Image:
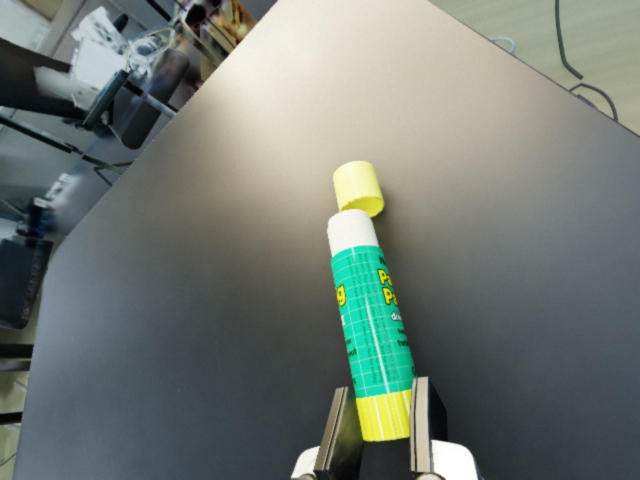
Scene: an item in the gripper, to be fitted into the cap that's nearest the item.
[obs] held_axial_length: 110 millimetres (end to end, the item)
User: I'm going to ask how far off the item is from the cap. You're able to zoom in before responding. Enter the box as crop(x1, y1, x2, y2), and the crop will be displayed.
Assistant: crop(200, 120, 470, 390)
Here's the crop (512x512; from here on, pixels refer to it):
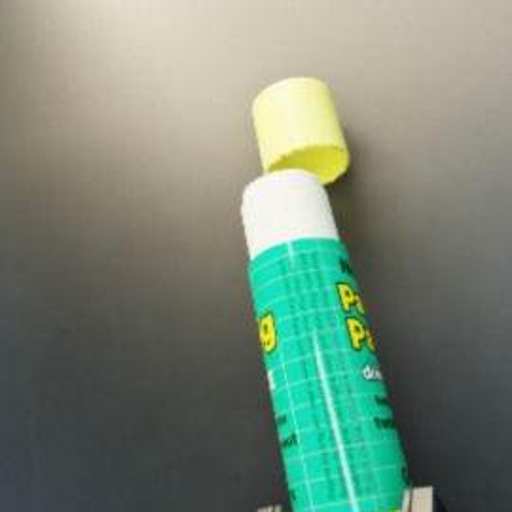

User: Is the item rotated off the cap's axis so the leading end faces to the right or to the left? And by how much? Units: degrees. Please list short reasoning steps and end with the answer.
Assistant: Leading end at [280, 190]
50 mm back along its center line: [316, 343]
If it were straight, that would be at [314, 344]
The difference has a component of 2.0 px to the right
At about 3.62 px/mm, that's 2.0 / 3.62 = 0.6 mm
Its tail end leans asin(0.6 / 50) = 1° that way, so its leading end points to the left
Answer: Left, 1°

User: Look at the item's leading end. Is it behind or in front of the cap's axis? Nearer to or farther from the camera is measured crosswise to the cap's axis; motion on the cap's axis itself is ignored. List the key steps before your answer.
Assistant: Leading end at [280, 190], cap at [307, 169]
Gap along the axis ≈ 15.3 mm
Pushed straight in, it lands at [272, 150]
Its miss has a component of 26.8 px toward the viewer
Scale that way ≈ 1.54 px/mm
Offset = 26.8 / 1.54 = 17.4 mm
Answer: In front

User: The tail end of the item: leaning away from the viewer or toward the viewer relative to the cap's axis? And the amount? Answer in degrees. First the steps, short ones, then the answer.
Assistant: Leading end at [280, 190]
50 mm back along its center line: [316, 343]
If it were straight, that would be at [314, 344]
The difference has a component of 0.8 px toward the viewer
At about 0.88 px/mm, that's 0.8 / 0.88 = 0.9 mm
Its tail end leans asin(0.9 / 50) = 1° that way, so its leading end points away from the viewer
Answer: Toward, 1°

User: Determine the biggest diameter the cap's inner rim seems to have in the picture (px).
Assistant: 80 px

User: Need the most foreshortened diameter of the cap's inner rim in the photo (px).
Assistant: 40 px

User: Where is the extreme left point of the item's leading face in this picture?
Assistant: [243, 199]

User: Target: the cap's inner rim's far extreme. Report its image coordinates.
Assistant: [310, 188]
